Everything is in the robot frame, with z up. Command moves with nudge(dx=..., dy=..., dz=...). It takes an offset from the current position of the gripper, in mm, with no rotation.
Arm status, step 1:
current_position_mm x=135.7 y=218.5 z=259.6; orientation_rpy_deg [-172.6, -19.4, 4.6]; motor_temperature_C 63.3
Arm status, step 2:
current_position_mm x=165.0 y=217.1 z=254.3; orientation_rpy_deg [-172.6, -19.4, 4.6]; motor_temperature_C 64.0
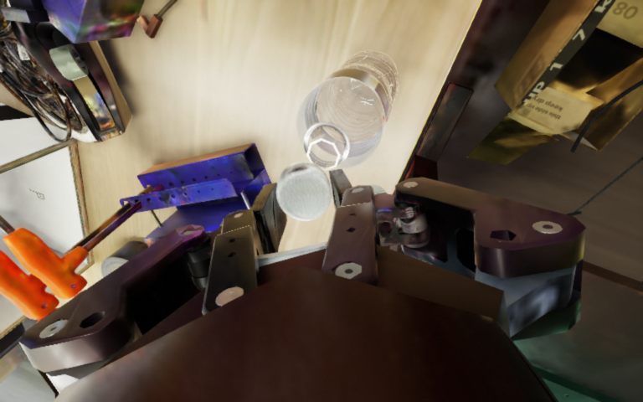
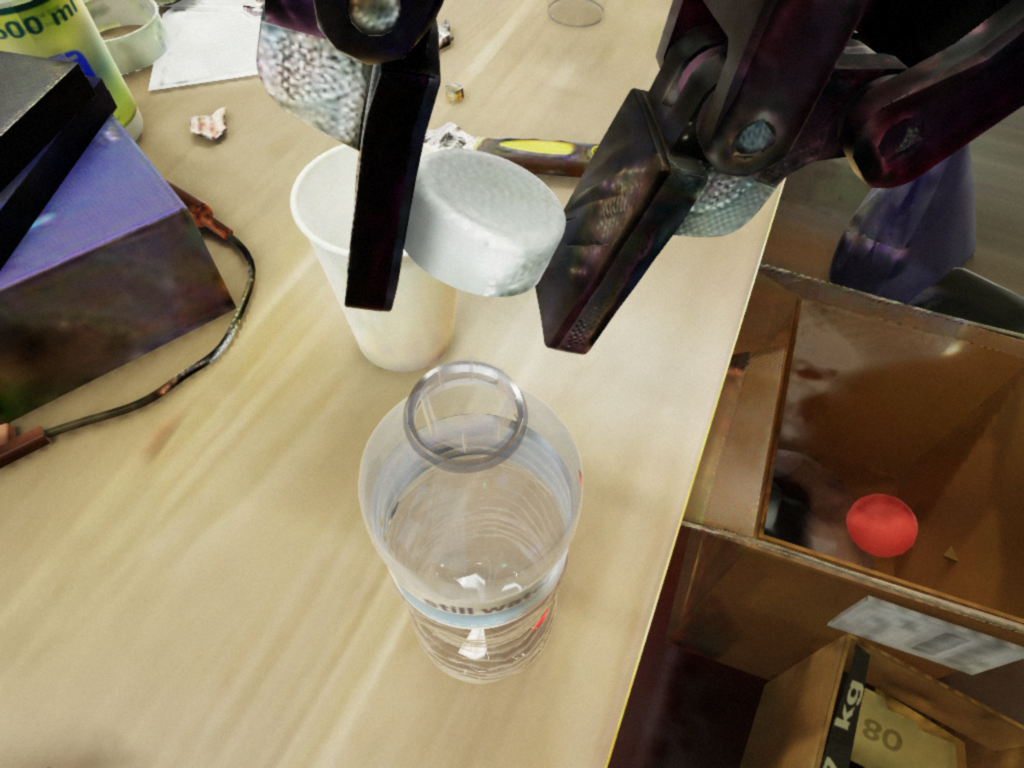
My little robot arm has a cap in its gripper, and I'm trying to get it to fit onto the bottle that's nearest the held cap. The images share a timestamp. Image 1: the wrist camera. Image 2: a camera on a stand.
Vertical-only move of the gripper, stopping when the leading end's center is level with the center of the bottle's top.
nudge(dx=0.0, dy=0.0, dz=-44.1)

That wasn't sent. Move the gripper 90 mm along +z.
nudge(dx=0.0, dy=0.0, dz=90.0)
